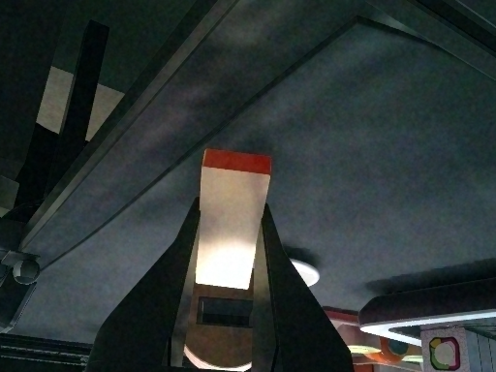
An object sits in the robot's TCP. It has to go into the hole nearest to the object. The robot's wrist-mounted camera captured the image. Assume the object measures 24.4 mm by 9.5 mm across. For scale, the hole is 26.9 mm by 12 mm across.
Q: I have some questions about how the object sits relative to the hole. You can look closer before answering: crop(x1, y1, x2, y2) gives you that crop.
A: crop(100, 140, 330, 370)
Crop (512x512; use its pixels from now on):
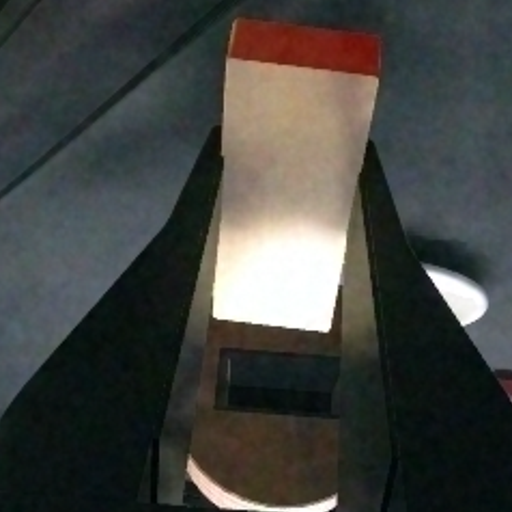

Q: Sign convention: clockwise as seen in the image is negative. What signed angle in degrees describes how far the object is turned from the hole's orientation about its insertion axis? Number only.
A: -2.4

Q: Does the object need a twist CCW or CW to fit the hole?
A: It needs a 2.4° twist CCW.

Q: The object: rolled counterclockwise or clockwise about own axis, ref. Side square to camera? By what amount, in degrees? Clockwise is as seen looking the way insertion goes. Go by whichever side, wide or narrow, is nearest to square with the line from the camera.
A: 0.0°

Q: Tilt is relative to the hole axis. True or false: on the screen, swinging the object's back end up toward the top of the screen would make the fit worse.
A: True

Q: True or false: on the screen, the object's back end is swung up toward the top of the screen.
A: True

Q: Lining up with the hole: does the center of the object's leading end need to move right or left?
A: right

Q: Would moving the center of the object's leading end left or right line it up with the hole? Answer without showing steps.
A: right

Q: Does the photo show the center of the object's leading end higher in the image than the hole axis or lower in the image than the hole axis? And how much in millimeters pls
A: higher, 10.5 mm

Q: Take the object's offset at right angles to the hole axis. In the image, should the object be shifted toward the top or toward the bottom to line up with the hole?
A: Toward the bottom

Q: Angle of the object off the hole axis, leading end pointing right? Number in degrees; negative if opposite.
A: -1.4

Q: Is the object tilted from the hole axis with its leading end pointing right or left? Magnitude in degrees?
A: left, 1.4°

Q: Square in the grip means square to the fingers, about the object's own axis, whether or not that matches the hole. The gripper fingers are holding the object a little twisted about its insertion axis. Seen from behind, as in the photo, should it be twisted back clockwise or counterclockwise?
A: Counterclockwise

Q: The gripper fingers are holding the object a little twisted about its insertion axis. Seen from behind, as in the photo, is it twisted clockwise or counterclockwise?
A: Clockwise
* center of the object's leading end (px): [273, 306]
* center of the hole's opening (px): [286, 383]
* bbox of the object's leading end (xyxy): [212, 280, 332, 332]
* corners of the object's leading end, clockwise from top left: [218, 280], [332, 293], [329, 332], [212, 318]
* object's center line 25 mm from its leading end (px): [282, 234]
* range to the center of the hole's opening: 26.4 cm
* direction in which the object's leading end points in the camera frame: [-0.10, 0.68, 0.72]

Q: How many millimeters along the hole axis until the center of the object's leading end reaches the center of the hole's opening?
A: Hard to tell when looking along the axis: about 17 to 44 mm. A side view would settle it.
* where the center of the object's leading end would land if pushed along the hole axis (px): [268, 337]
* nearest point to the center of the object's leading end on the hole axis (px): [293, 356]
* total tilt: 18.3°
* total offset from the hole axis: 11.3 mm
